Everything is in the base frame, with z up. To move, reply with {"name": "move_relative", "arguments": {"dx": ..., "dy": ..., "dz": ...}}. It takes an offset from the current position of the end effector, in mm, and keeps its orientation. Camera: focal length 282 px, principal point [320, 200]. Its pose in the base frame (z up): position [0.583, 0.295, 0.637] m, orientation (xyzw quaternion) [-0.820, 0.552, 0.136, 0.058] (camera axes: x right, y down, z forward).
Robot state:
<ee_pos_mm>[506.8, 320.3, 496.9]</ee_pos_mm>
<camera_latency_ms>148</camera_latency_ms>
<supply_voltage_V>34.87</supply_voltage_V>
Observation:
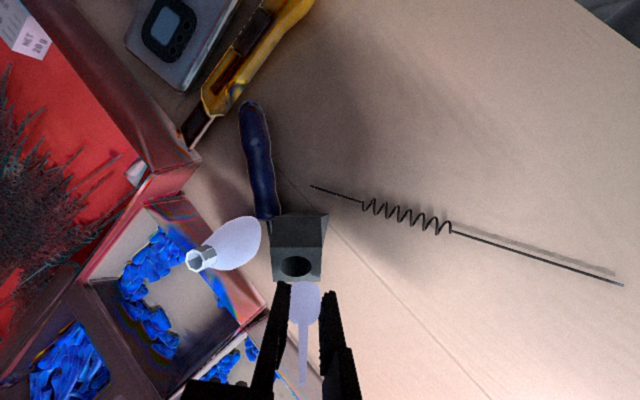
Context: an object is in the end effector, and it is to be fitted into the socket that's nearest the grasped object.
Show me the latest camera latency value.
148 ms
